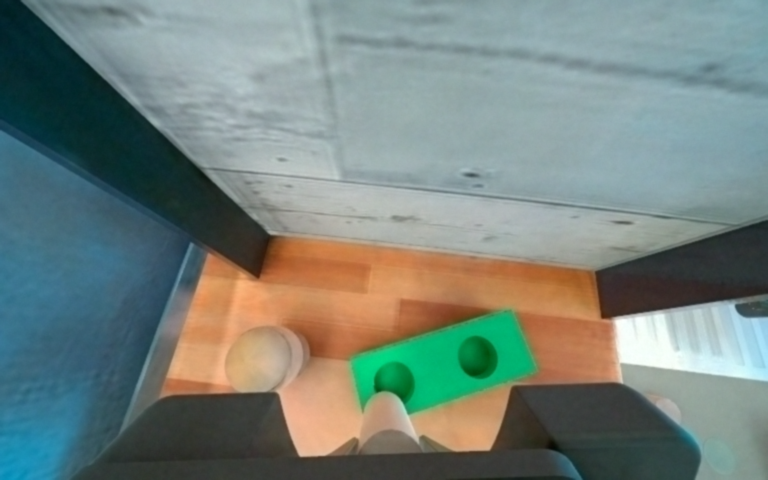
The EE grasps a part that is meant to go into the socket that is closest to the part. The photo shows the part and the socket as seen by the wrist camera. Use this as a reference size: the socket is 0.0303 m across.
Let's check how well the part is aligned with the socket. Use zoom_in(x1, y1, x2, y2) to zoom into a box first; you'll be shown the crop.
zoom_in(270, 290, 460, 480)
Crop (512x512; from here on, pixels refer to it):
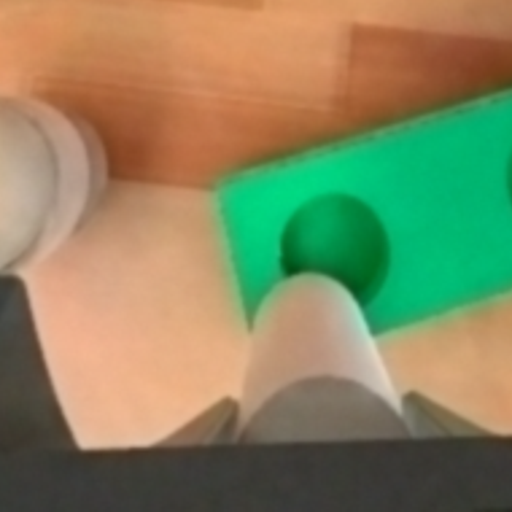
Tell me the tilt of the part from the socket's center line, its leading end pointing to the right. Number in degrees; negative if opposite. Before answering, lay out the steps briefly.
Leading end at [308, 336]
50 mm back along its center line: [316, 401]
If it were straight, that would be at [313, 405]
The difference has a component of 2.8 px to the right
At about 5.05 px/mm, that's 2.8 / 5.05 = 0.6 mm
Its back end leans asin(0.6 / 50) = 1° that way, so its leading end points to the left
Answer: -1
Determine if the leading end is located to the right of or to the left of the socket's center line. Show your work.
Leading end at [308, 336], socket at [334, 252]
Gap along the axis ≈ 2.5 mm
Pushed straight in, it lands at [308, 334]
Its miss has a component of 26.4 px to the left
Scale that way ≈ 3.73 px/mm
Offset = 26.4 / 3.73 = 7.1 mm
Answer: Left
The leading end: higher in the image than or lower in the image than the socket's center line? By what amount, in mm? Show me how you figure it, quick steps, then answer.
Leading end at [308, 336], socket at [334, 252]
Gap along the axis ≈ 2.5 mm
Pushed straight in, it lands at [308, 334]
Its miss has a component of 81.2 px toward the bottom of the picture
Scale that way ≈ 4.22 px/mm
Offset = 81.2 / 4.22 = 19.2 mm
Answer: Lower, 19.2 mm
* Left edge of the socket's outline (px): [279, 253]
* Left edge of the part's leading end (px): [252, 337]
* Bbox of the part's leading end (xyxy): [252, 273, 365, 403]
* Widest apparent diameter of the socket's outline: 124 px
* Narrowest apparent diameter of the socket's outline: 111 px
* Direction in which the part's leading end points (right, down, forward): [-0.03, 0.34, 0.94]
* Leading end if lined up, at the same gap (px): [335, 254]
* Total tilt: 1 degree
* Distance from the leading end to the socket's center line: 20.5 mm
